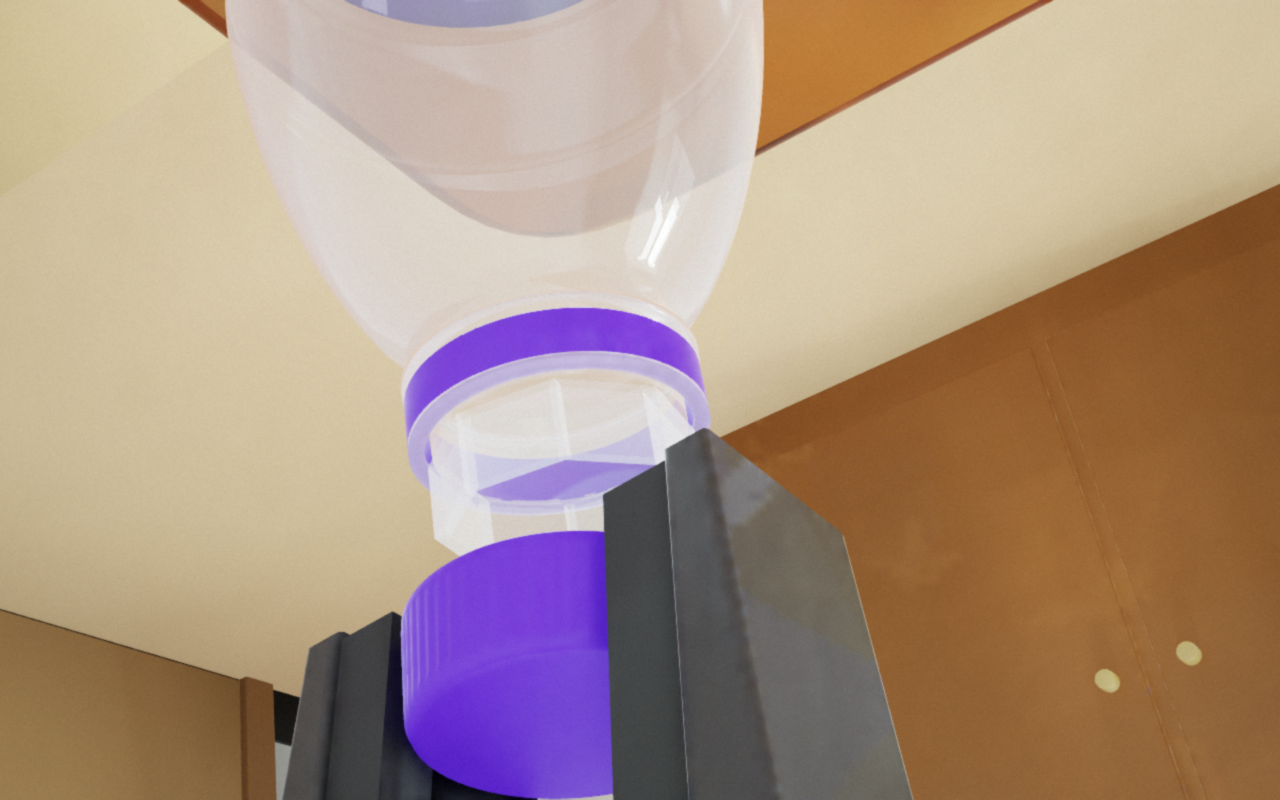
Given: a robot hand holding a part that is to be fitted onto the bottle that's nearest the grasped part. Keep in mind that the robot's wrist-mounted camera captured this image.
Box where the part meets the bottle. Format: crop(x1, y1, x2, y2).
crop(300, 200, 900, 800)
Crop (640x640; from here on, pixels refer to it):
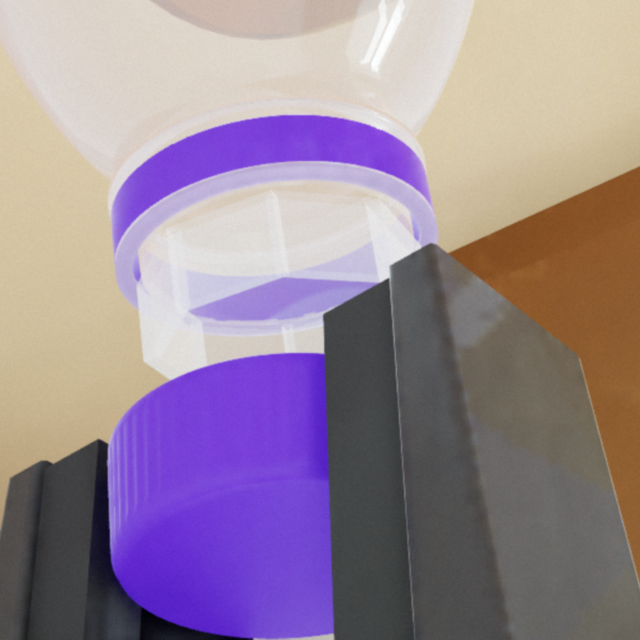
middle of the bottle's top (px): (290, 340)
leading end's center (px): (285, 451)
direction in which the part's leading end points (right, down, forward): [-0.07, -0.77, 0.63]
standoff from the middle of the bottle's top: 9 mm
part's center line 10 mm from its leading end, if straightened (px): (299, 553)
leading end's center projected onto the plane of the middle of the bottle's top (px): (273, 366)

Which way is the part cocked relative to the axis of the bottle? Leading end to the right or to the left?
right

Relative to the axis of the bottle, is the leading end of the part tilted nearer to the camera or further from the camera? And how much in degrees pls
8° further

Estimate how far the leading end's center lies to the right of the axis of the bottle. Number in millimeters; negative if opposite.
-2

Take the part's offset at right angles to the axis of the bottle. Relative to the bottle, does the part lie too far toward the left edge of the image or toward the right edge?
It lies too far toward the left edge.

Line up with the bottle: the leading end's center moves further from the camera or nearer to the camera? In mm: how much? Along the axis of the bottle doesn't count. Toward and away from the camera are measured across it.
5 mm nearer
